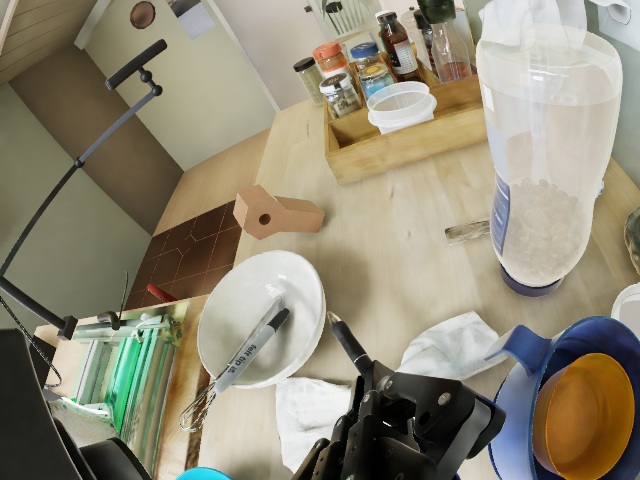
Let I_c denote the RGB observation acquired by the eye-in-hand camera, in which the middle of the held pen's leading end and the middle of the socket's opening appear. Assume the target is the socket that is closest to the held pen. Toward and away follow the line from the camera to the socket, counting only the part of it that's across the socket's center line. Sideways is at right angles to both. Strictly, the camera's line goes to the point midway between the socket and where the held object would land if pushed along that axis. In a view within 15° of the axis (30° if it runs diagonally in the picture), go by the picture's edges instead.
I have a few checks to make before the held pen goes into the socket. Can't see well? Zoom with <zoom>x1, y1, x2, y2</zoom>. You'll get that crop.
<zoom>160, 160, 400, 400</zoom>
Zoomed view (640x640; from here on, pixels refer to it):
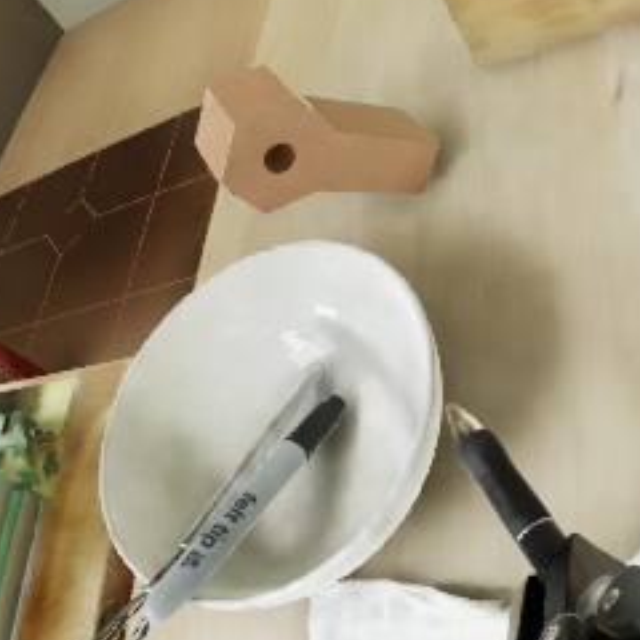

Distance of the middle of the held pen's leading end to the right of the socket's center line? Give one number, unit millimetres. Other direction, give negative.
-6.9

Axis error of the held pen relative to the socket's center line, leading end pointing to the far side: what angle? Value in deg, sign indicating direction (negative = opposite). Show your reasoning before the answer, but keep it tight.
If it were straight, the held pen would be seen about 55° from end-on
It's seen about 58° from end-on
Its back end leans 58 - 55 = 3° to the far side, so its leading end points to the near side
Final answer: -3

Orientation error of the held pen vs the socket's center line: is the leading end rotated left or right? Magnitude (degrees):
4 degrees right

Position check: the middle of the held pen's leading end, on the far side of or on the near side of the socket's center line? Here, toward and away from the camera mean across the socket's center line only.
Far side

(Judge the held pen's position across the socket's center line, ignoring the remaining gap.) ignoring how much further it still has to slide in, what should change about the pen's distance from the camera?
make it closer
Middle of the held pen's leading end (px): [449, 405]
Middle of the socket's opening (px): [279, 158]
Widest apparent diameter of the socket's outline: 34 px
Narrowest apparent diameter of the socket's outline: 28 px
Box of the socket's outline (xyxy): [263, 143, 295, 173]
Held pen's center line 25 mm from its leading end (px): [493, 470]
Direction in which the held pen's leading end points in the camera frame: [-0.45, -0.56, 0.70]
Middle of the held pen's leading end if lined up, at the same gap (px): [466, 386]
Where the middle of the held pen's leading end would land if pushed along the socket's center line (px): [269, 171]
